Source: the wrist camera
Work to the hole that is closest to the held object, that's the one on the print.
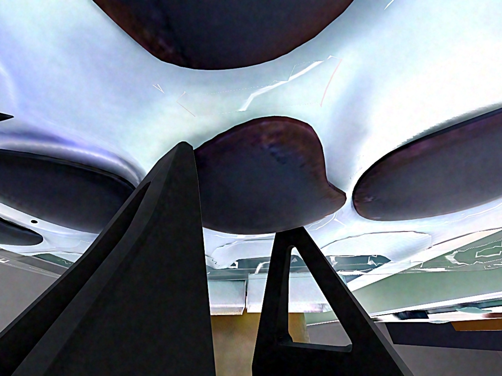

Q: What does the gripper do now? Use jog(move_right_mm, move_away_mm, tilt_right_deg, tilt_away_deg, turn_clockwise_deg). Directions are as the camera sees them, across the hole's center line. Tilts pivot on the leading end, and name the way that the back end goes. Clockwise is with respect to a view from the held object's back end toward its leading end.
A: jog(-0.5, 12.6, 0, -8, 0)

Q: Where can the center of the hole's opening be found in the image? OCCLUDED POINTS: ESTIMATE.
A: [253, 202]

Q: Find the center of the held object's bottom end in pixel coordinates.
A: [254, 199]

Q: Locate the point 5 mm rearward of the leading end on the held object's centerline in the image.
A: [254, 208]

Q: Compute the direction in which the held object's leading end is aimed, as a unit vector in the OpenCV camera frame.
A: [-0.02, -0.83, 0.55]

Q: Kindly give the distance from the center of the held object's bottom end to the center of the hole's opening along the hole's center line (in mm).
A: 8 mm

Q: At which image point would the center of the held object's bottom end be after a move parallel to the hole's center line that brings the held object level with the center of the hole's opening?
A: [253, 186]

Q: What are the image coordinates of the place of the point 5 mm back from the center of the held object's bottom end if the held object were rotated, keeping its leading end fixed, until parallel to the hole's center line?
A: [254, 208]

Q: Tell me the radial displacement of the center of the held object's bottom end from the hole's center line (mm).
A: 13 mm
